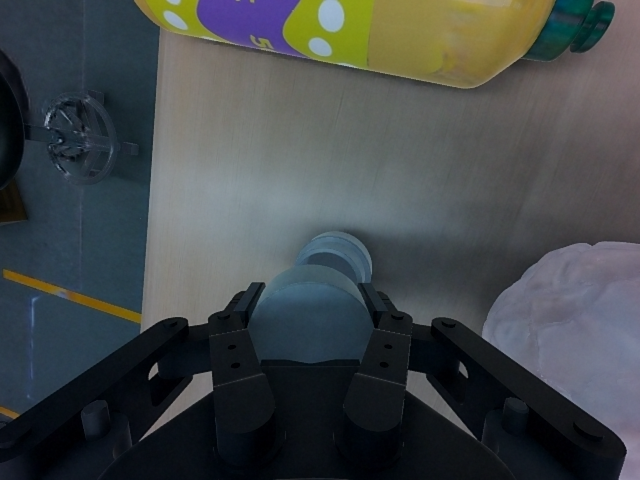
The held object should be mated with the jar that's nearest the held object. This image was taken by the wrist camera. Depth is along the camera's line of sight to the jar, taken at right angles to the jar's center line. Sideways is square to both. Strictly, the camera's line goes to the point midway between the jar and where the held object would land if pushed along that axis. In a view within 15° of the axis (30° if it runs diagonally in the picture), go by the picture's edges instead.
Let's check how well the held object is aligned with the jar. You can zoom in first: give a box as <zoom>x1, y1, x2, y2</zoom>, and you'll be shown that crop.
<zoom>190, 190, 420, 420</zoom>
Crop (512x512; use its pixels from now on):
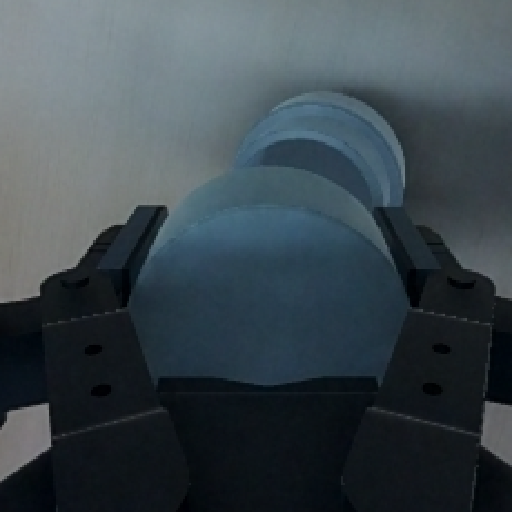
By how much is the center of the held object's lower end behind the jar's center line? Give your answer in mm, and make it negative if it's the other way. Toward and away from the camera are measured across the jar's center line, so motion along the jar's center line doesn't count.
+5
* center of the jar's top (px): [301, 208]
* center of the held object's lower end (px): [270, 281]
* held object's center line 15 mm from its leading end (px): [269, 318]
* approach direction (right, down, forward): [0.22, -0.18, 0.96]
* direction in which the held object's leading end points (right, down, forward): [-0.02, -0.21, 0.98]
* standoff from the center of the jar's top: 32 mm
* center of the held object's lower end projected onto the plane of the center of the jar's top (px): [300, 228]
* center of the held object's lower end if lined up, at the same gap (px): [271, 257]
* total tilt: 14°
